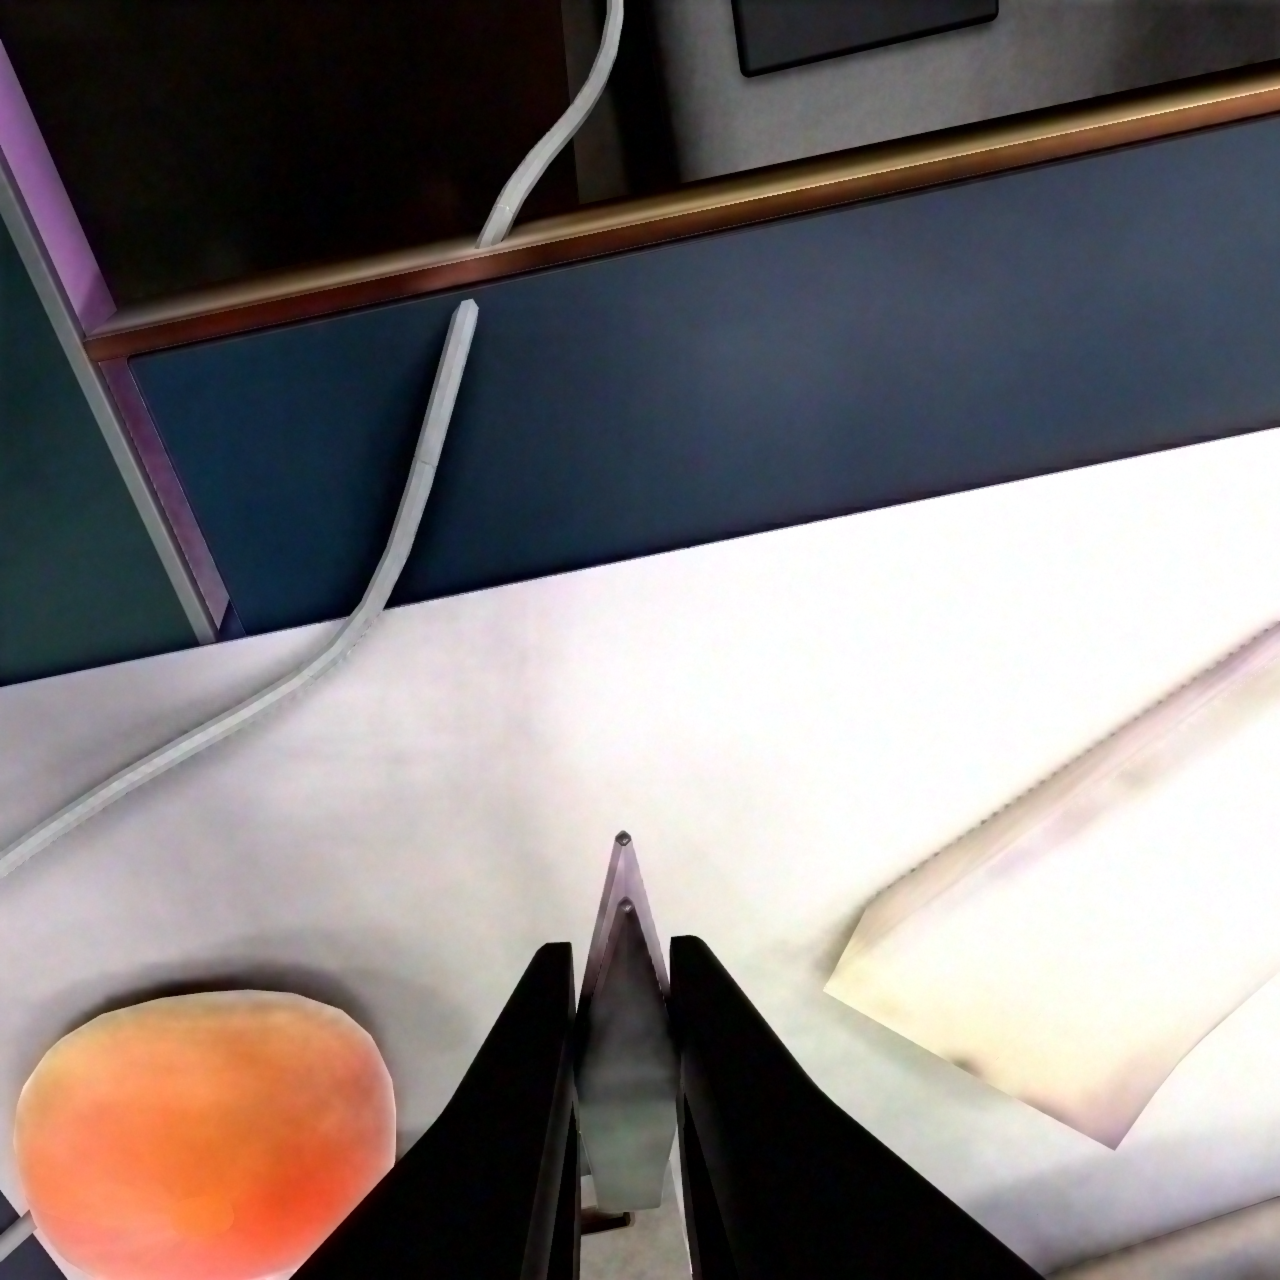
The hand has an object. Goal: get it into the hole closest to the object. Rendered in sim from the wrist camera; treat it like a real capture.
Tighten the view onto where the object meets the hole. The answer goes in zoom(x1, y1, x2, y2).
zoom(550, 1050, 780, 1280)
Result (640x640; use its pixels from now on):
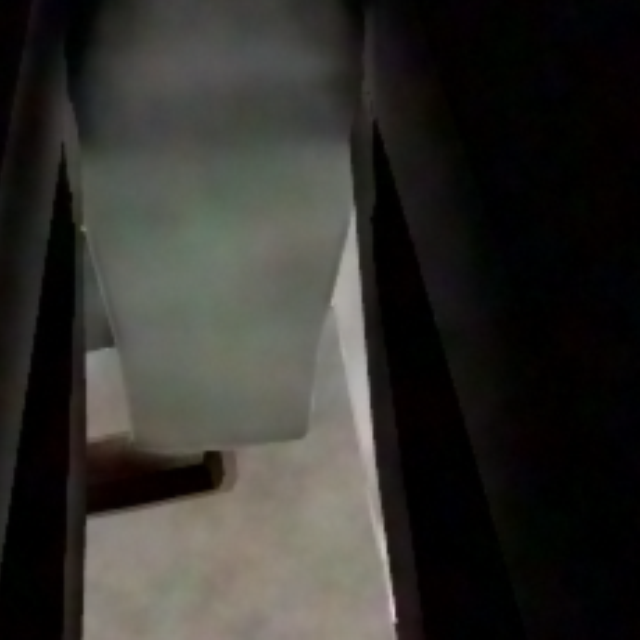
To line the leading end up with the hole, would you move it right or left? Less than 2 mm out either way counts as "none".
left
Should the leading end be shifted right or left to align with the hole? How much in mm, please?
left, 5 mm
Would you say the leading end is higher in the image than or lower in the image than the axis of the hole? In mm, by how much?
lower, 2 mm
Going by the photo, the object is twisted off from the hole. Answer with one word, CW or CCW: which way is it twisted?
CW
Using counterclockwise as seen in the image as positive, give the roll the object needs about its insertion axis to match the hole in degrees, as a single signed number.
7
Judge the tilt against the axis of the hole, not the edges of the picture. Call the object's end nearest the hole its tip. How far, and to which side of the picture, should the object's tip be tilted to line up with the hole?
2° to the left
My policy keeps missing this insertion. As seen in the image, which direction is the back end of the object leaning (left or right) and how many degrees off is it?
Left, 2 degrees
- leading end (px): (220,429)
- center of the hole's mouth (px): (131,470)
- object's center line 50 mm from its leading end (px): (218,243)
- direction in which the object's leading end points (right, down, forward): [-0.01, 0.58, 0.81]
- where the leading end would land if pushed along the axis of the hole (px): (208,500)
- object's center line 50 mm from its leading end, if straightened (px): (251,240)
